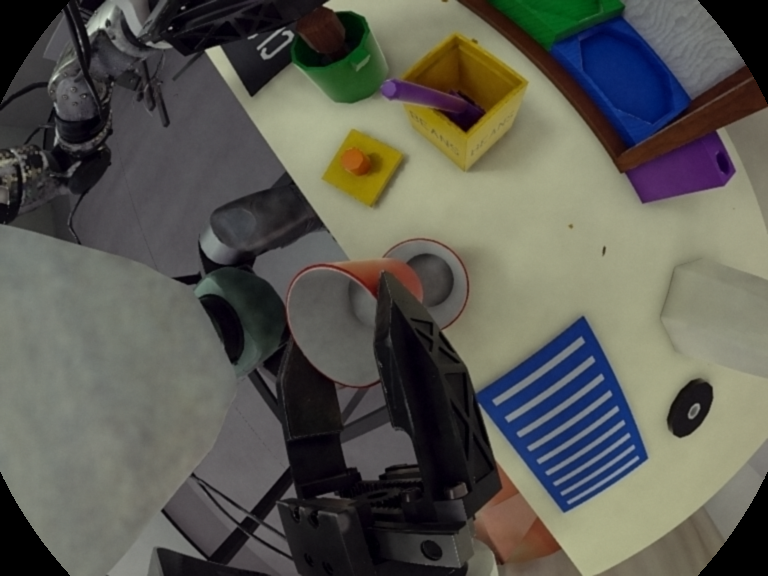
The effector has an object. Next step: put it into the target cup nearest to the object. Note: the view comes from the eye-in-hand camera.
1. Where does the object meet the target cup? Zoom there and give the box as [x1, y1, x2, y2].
[280, 120, 520, 360]
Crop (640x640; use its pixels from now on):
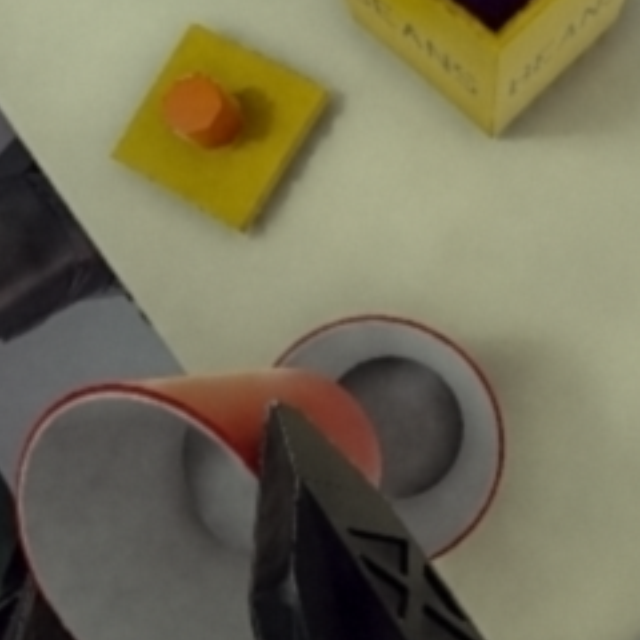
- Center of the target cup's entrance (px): (373, 447)
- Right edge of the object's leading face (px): (382, 465)
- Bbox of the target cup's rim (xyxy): [255, 324, 495, 565]
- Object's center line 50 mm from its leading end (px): (144, 563)
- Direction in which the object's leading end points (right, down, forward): [0.47, -0.31, 0.83]
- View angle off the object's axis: 33 degrees
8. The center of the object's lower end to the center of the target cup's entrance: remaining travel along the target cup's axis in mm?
Hard to tell when looking along the axis: probably 3 to 20 mm. A look from the side would settle it.
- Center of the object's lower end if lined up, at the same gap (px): (367, 453)
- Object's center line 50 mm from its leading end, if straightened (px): (217, 504)
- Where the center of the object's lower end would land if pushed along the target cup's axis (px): (307, 448)
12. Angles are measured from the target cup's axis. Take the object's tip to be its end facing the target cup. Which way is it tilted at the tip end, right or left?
right
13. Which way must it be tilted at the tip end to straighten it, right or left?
left
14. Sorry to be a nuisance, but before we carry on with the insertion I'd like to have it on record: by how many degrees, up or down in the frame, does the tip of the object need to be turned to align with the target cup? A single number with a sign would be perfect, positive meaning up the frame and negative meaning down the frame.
-12°
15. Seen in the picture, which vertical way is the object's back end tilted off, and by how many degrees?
Down, 12°
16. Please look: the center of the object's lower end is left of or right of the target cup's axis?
Left
